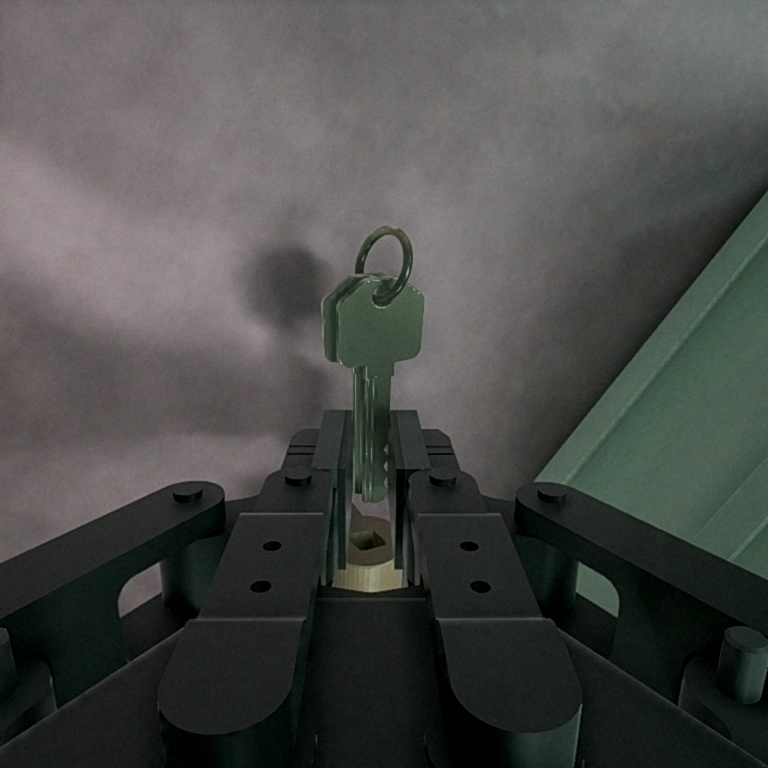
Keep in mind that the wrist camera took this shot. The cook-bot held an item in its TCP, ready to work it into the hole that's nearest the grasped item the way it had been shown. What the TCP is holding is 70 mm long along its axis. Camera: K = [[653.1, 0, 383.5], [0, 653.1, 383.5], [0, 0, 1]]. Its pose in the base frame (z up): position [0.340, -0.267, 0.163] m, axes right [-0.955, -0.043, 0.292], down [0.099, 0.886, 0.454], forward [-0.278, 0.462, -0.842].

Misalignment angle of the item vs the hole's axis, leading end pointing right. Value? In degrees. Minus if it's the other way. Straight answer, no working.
1
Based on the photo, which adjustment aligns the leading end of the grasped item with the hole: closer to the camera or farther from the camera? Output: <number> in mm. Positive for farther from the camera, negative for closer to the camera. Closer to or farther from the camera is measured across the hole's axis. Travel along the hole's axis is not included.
-8.4
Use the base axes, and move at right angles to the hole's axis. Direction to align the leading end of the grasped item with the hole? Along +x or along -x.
+x
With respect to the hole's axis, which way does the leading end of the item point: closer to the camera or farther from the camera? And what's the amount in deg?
1° farther
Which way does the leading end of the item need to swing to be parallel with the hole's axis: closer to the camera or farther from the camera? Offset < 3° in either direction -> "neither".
neither
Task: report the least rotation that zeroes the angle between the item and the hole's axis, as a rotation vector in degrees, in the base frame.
[0, 0, -1]
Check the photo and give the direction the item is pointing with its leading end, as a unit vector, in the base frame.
[-0.02, 1.00, -0.01]
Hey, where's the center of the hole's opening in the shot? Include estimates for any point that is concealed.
(366, 539)
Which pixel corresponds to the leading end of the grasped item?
(368, 497)
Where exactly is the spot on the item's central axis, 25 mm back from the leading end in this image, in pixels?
(370, 414)
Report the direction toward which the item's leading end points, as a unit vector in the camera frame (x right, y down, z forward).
[-0.03, 0.88, 0.47]
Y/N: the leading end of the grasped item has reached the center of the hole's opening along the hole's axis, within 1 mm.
No
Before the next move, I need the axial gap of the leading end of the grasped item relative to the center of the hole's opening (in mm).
6.9
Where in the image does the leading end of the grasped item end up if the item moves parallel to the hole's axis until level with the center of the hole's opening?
(367, 518)
